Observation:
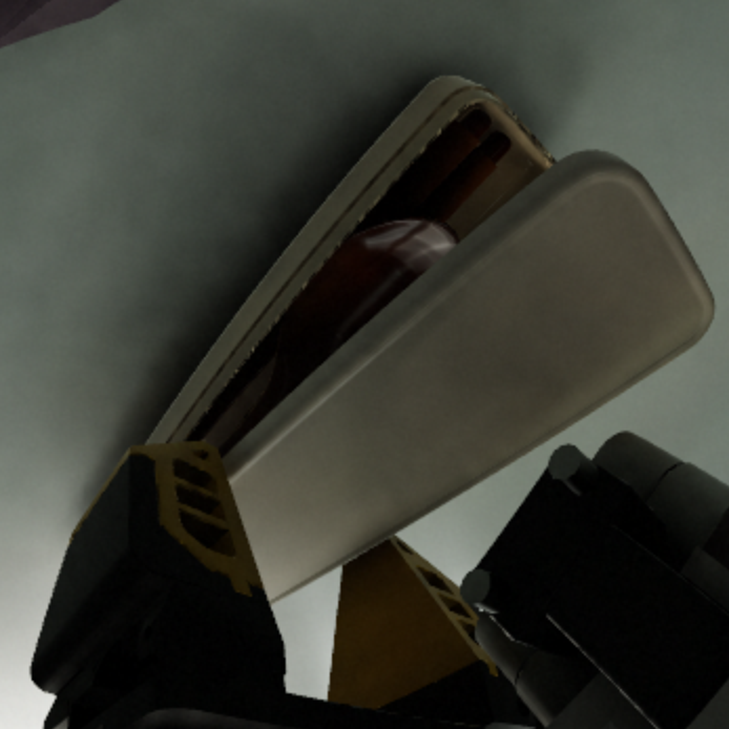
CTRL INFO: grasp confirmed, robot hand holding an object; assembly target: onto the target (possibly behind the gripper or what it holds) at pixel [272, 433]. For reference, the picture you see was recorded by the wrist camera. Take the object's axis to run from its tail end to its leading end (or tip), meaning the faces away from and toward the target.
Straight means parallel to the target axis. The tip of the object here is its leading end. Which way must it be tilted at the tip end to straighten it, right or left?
left

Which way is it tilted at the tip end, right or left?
right

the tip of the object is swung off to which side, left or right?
right

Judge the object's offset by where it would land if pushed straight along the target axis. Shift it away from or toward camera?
Away

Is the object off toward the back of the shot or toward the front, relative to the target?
Toward the front
